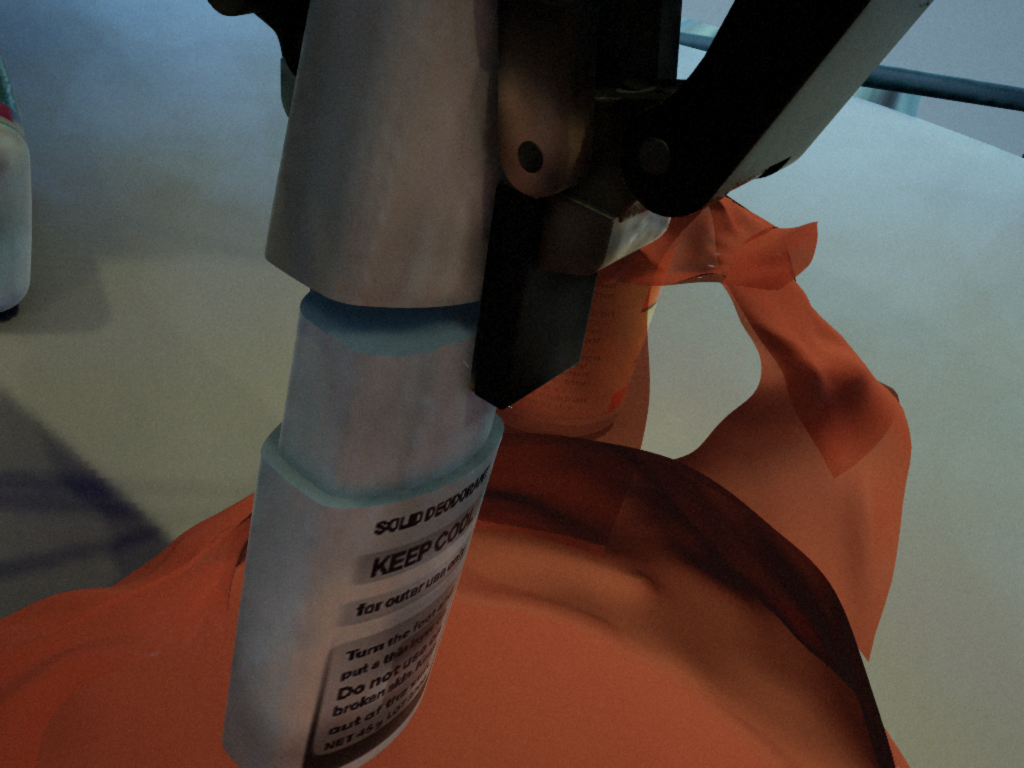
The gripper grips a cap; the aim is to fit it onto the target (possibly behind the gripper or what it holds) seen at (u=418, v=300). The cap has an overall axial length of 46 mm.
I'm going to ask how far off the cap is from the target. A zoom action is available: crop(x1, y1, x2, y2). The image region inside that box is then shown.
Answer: crop(110, 0, 660, 550)
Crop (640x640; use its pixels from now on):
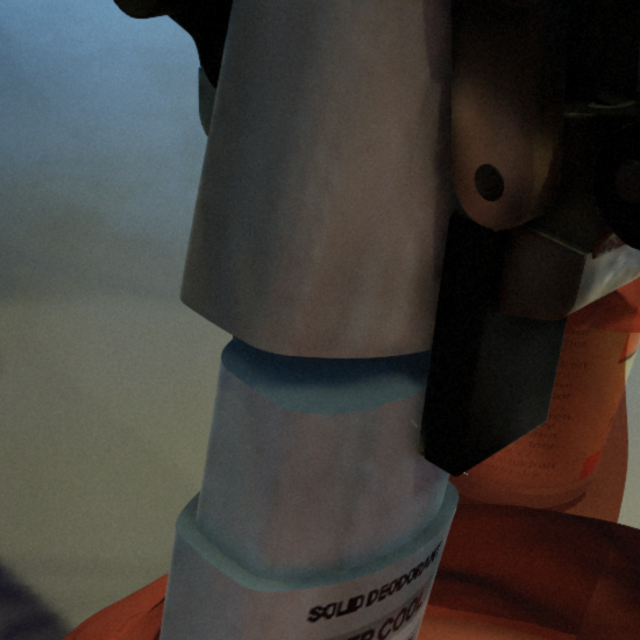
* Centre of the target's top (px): [358, 349]
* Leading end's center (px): [341, 304]
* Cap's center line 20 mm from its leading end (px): [375, 161]
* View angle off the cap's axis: 69.8°
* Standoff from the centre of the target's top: 5.6 mm
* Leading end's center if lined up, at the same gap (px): [366, 313]
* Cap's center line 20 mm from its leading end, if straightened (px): [369, 165]
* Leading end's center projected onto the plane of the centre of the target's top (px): [334, 341]
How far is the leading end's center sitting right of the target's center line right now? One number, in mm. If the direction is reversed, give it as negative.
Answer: -3.5
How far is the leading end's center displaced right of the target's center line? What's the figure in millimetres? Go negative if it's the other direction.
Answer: -3.5
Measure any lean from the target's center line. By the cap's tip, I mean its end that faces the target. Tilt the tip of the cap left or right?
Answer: Right
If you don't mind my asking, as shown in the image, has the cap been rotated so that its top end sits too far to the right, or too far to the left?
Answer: Its top end sits 1.7° too far to the right.
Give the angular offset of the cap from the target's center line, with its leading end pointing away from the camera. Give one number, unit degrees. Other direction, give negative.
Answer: -6.1
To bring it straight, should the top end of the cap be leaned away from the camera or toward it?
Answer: Lean it 6.1 degrees toward the camera.
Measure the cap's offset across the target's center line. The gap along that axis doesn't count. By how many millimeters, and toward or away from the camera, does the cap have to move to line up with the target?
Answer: 0.8 mm toward the camera.
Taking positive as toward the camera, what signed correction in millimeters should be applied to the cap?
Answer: +0.8 mm
